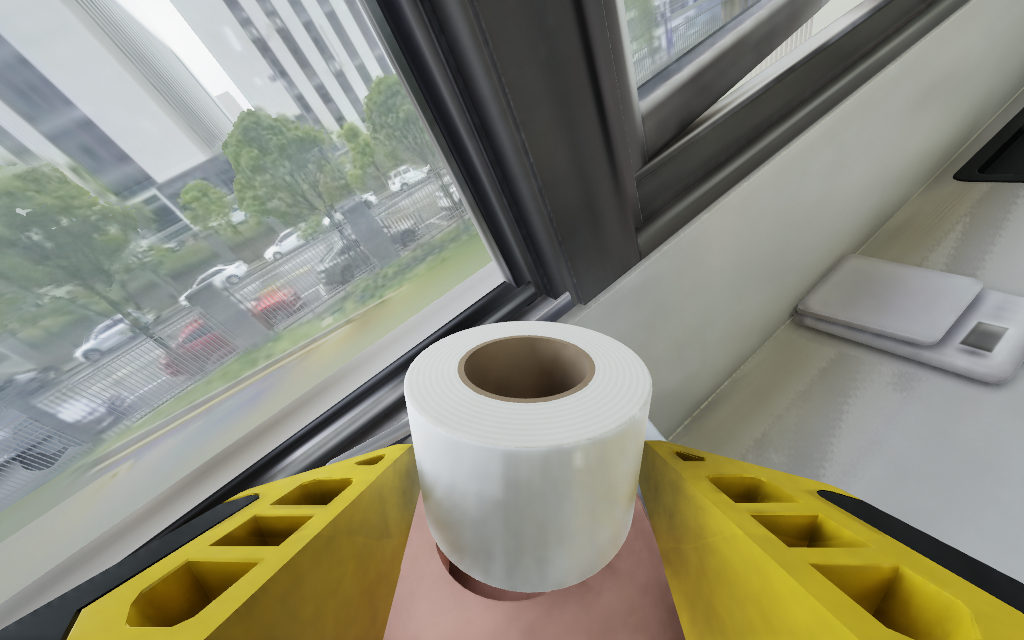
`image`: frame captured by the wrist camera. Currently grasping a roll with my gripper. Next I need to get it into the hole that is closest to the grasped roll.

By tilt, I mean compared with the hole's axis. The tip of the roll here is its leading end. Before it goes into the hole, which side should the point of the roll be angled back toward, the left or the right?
It should be angled back toward the right.

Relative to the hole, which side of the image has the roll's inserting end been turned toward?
Left

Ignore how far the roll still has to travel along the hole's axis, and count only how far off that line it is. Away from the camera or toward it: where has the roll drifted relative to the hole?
Toward it

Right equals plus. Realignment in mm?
-5 mm
